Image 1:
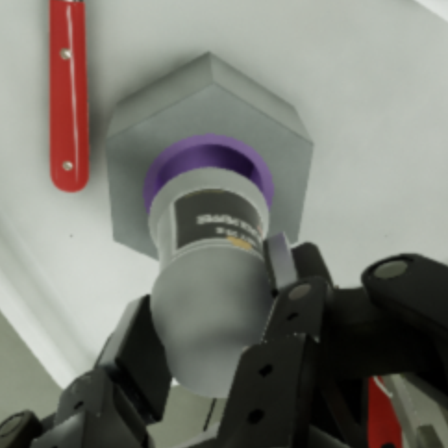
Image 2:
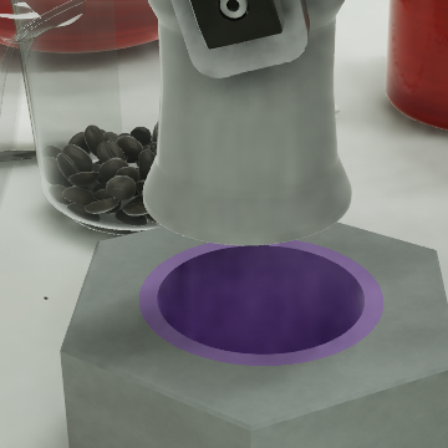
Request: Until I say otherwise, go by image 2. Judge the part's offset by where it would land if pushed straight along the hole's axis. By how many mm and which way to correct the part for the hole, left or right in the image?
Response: 3.0 mm right
